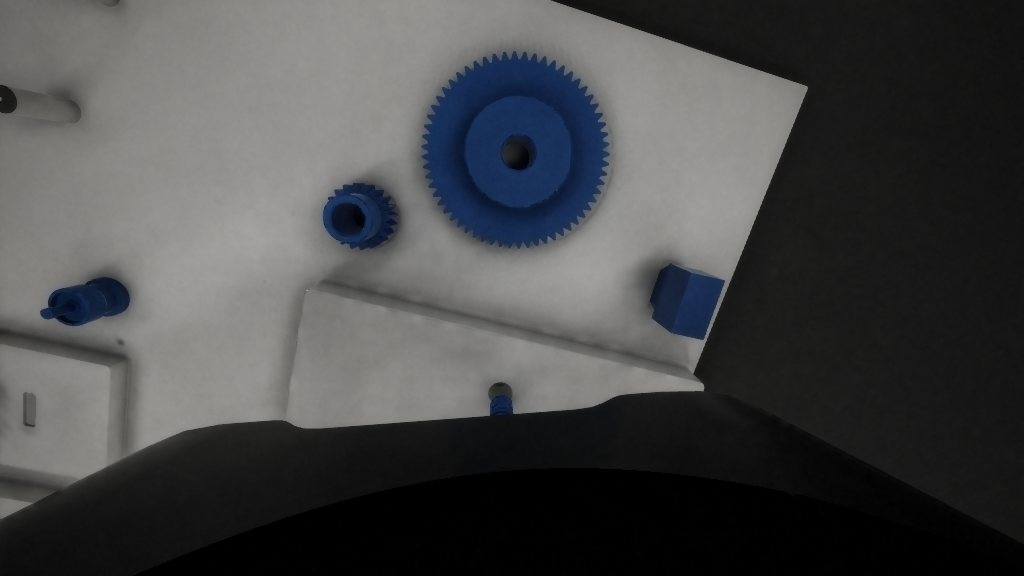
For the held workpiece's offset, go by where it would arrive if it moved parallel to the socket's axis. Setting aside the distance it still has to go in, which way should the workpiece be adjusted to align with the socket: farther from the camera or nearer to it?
Nearer
